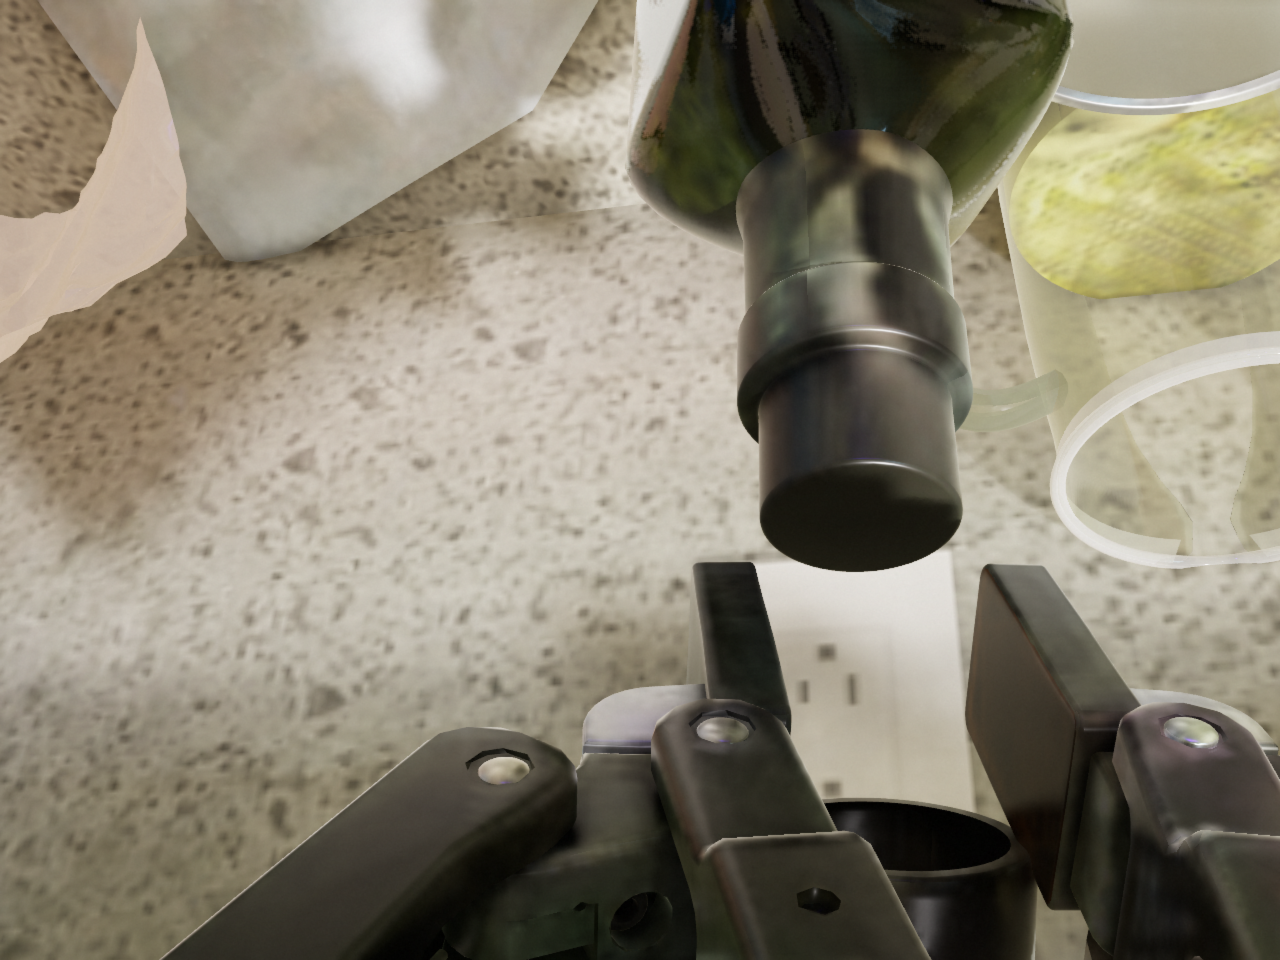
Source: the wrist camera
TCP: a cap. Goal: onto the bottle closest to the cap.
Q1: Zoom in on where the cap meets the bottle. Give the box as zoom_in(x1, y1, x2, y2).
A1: zoom_in(420, 170, 1210, 960)
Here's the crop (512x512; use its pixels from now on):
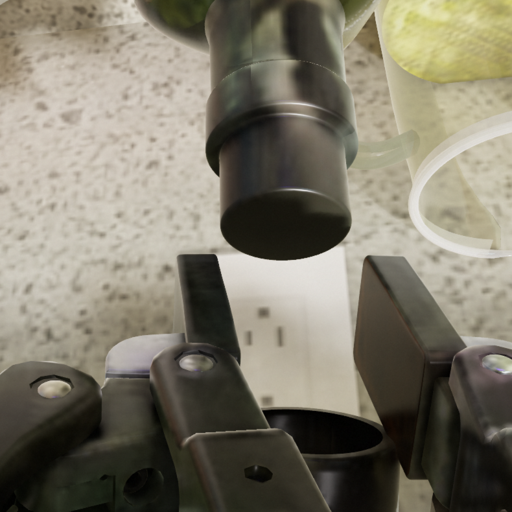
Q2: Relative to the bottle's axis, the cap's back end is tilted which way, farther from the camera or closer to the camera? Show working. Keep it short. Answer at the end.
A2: If it were straight, the cap would be seen about 68° from end-on
It's seen about 106° from end-on
Its back end leans 106 - 68 = 38° farther from the camera, so its leading end points closer to the camera
=> farther
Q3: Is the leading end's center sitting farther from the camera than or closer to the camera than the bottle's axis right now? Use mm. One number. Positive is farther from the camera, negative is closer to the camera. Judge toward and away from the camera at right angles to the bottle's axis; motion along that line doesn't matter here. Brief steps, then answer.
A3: Leading end at (303, 430), bottle at (285, 228)
Gap along the axis ≈ 41.3 mm
Pushed straight on, it lands at (290, 216)
Its miss has a component of 11.1 px closer to the camera
Scale that way ≈ 2.97 px/mm
Offset = 11.1 / 2.97 = 3.7 mm
=> -3.7
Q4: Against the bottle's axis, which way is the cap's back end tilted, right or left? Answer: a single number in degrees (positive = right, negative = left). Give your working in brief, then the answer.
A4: Leading end at (303, 430)
10 mm back along its center line: (301, 491)
If it were straight, that would be at (307, 491)
The difference has a component of 5.7 px left
At about 6.43 px/mm, that's 5.7 / 6.43 = 0.9 mm
Its back end leans asin(0.9 / 10) = 5° that way, so its leading end points right
=> -5
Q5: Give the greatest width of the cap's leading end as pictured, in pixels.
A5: 190
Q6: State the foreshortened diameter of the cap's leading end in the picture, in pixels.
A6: 53
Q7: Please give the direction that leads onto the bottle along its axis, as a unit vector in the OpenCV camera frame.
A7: [0.04, -0.82, 0.57]
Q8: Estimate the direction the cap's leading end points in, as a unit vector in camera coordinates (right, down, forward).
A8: [0.02, -1.00, -0.05]
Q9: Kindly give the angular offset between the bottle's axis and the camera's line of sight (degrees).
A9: 57
